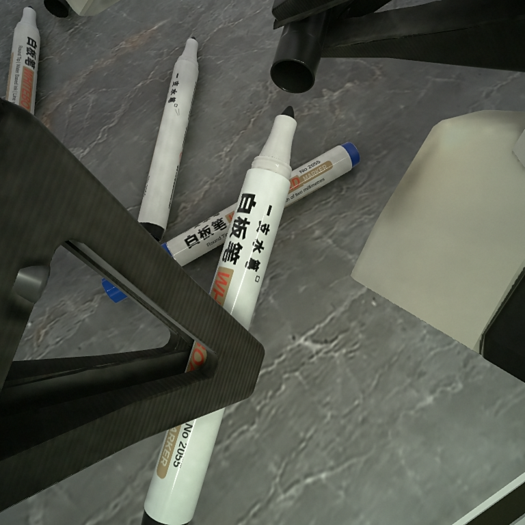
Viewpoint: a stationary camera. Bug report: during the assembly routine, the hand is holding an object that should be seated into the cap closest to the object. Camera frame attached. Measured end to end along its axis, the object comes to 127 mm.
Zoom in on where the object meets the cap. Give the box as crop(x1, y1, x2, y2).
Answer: crop(220, 40, 390, 210)
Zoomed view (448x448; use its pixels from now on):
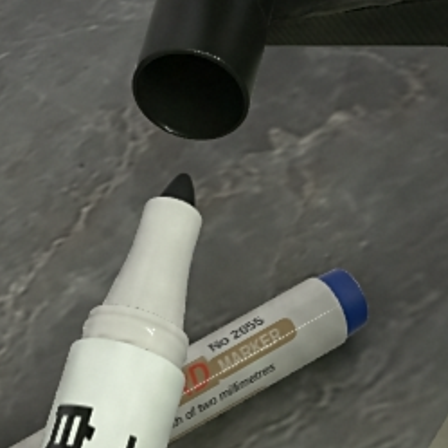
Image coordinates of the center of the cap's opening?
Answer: [189, 97]
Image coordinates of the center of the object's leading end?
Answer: [185, 174]
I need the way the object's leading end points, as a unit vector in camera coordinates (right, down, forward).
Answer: [0.28, -0.95, 0.10]
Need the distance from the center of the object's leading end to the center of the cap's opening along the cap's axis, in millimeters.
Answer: 8 mm
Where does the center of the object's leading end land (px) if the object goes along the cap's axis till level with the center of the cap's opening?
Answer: [201, 115]
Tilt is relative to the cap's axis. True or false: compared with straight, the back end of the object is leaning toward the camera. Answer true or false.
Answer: false
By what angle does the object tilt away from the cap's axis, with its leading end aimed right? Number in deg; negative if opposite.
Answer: 2
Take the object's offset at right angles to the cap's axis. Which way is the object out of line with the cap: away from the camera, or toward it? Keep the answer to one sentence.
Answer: It is out of line away from the camera.
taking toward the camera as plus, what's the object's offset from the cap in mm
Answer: -2 mm
